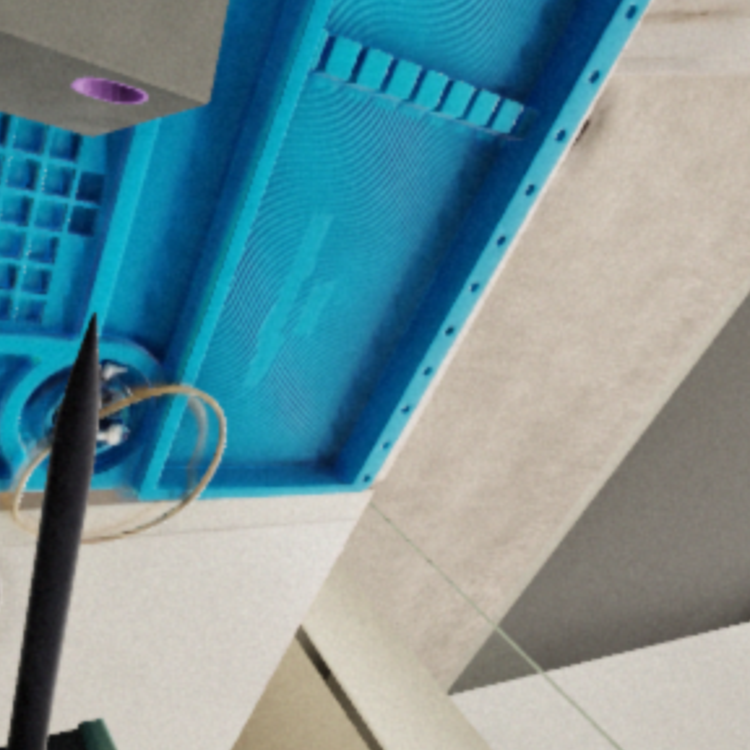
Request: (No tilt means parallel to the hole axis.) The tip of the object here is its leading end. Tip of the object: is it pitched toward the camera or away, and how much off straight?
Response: Toward, 4°
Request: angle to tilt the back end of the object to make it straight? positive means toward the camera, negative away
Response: +4°
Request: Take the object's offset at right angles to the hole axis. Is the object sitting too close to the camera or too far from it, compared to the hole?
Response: Too close
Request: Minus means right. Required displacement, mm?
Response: 3 mm
